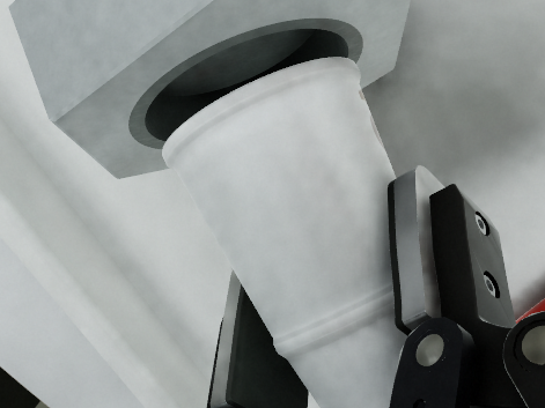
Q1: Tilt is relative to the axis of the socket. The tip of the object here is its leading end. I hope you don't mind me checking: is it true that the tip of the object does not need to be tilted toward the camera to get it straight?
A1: Yes
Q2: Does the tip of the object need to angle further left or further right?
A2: Further right
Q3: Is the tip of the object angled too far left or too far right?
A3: Too far left
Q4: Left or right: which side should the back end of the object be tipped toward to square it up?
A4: Left
